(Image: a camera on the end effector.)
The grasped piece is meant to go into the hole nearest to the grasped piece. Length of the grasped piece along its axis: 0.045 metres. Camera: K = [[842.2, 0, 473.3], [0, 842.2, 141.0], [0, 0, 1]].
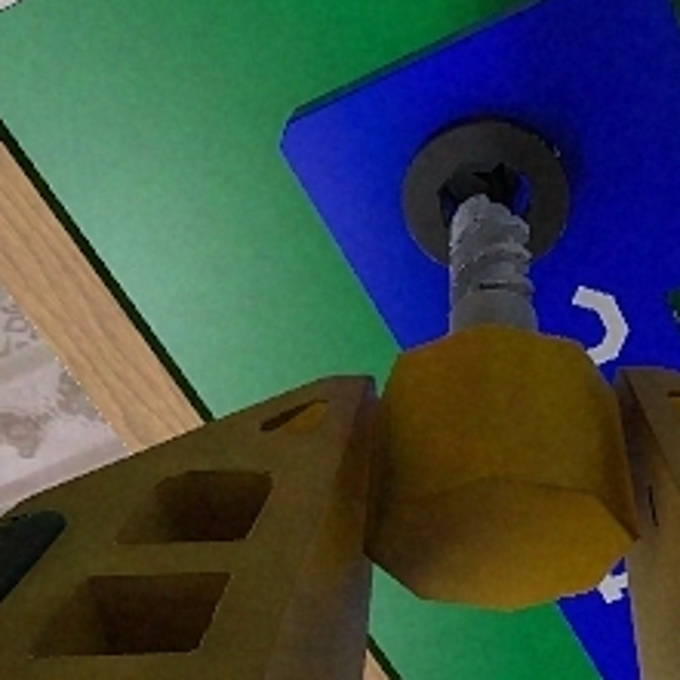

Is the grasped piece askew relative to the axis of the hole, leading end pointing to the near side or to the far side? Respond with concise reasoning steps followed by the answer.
Leading end at (488, 217)
30 mm back along its center line: (495, 411)
If it were straight, that would be at (494, 348)
The difference has a component of 70.7 px to the far side
At about 8.03 px/mm, that's 70.7 / 8.03 = 8.8 mm
Its back end leans asin(8.8 / 30) = 17° that way, so its leading end points to the near side
Answer: near side
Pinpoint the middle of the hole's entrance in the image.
(486, 202)
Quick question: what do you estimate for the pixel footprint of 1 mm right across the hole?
7.1
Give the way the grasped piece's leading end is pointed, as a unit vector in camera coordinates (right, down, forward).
[-0.01, -0.62, 0.79]
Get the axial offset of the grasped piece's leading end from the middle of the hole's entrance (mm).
5.6 mm
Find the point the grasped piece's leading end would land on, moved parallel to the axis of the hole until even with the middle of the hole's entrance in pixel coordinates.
(488, 199)
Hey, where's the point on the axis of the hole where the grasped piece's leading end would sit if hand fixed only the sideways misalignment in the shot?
(487, 220)
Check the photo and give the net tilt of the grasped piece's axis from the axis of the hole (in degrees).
17 deg
